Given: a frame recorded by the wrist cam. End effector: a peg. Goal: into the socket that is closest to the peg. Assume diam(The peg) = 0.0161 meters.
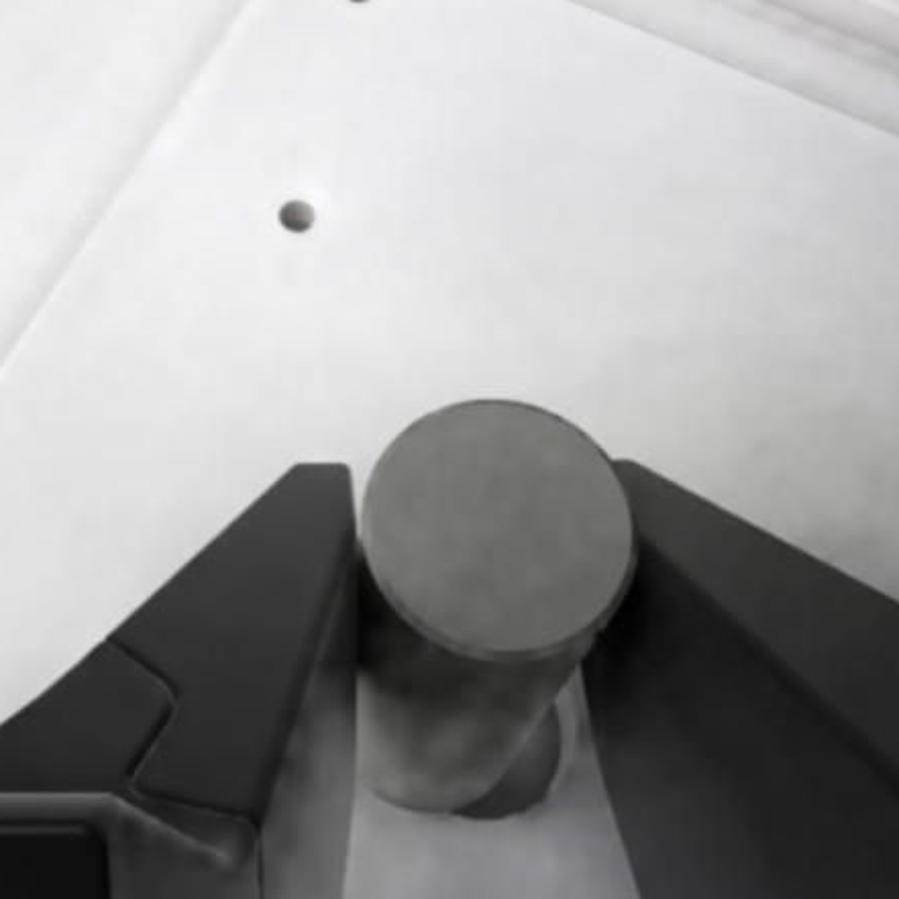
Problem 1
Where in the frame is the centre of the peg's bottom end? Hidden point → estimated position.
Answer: (425, 717)
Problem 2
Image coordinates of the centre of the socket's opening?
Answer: (478, 716)
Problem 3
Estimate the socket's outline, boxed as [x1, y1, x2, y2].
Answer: [380, 619, 576, 818]
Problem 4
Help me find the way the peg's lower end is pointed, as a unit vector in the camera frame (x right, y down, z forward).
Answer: [0.00, 0.46, 0.89]
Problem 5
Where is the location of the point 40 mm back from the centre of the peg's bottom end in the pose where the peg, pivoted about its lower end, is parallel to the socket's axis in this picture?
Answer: (492, 582)
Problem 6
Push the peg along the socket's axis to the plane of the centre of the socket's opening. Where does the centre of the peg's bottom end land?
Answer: (424, 719)
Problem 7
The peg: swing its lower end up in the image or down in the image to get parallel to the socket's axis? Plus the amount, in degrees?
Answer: Up, 1 deg
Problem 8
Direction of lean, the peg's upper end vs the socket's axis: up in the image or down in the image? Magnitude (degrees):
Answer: Up, 1 deg
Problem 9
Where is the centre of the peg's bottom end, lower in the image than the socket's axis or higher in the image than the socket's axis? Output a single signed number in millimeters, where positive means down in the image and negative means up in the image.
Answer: 0.3
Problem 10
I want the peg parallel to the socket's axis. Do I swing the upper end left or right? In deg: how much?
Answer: Right, 1 deg
